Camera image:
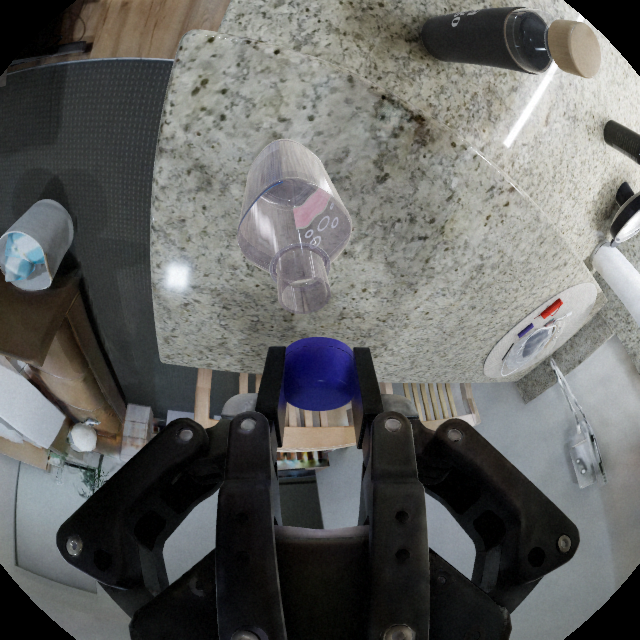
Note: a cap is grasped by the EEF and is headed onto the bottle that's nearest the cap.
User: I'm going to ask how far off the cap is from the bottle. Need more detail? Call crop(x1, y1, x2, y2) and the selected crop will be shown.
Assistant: crop(220, 220, 420, 420)
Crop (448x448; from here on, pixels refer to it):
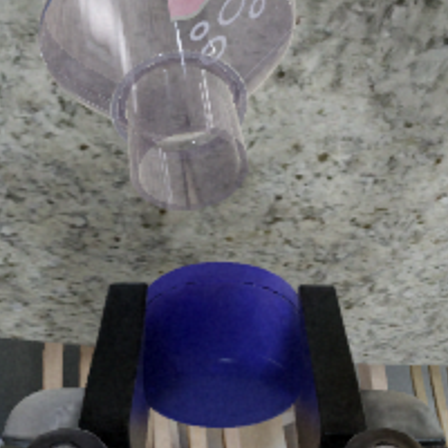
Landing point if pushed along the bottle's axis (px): (200, 193)
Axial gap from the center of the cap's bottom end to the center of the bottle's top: 0.030 m
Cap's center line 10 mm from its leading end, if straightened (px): (228, 353)
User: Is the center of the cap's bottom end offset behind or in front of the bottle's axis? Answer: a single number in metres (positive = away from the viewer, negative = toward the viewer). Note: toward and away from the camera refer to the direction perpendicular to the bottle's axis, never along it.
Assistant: 0.008
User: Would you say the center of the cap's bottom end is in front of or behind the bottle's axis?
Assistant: Behind
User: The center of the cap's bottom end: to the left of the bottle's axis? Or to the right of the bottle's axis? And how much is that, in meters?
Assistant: 0.001 m right
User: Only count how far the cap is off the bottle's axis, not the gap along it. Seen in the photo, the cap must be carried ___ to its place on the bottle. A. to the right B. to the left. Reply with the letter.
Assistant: B
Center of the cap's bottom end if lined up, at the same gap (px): (208, 287)
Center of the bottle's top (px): (189, 170)
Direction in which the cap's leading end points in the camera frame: [0.00, -0.76, 0.65]
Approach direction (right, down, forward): [-0.15, -0.76, 0.64]
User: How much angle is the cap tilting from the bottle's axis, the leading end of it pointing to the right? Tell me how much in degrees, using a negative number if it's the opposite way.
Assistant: 9
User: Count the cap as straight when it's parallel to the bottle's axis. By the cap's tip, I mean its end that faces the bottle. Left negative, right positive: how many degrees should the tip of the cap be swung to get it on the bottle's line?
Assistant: -9°
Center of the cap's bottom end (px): (220, 307)
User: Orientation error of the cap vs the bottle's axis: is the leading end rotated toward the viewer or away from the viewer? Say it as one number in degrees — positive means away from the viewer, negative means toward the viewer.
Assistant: 1
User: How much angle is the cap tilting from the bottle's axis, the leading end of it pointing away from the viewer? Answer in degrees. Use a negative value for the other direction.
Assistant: 1
